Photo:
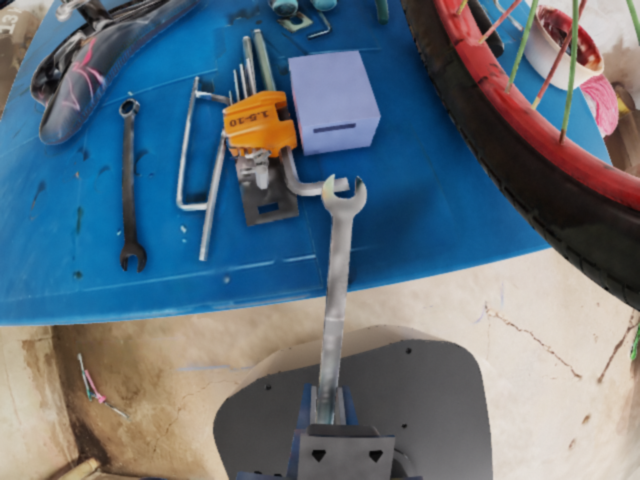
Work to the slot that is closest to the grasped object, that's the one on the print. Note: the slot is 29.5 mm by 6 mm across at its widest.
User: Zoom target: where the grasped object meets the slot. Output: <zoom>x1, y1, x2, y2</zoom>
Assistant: <zoom>220, 110, 500, 390</zoom>
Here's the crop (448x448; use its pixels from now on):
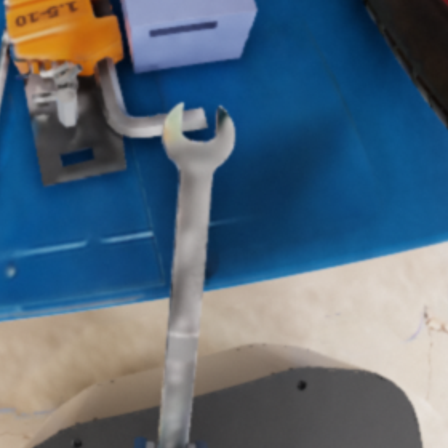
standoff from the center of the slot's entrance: 36.4 mm
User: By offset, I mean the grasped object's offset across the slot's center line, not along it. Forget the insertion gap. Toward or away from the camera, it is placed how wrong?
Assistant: Too much toward the camera
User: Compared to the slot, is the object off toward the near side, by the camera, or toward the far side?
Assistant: Toward the near side, 2.4 mm.
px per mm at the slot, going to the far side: 1.1
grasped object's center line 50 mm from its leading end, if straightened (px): (227, 230)
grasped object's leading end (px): (200, 105)
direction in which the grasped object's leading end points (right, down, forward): [0.08, -0.99, 0.08]
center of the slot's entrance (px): (183, 28)
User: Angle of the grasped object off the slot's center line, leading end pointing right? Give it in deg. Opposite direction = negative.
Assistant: +16
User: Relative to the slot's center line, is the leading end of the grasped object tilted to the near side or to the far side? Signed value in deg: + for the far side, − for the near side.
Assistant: -3
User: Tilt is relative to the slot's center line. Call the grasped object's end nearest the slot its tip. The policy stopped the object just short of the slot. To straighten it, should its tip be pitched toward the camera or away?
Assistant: Its tip should be pitched away from the camera.
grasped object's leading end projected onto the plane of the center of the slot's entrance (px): (182, 26)
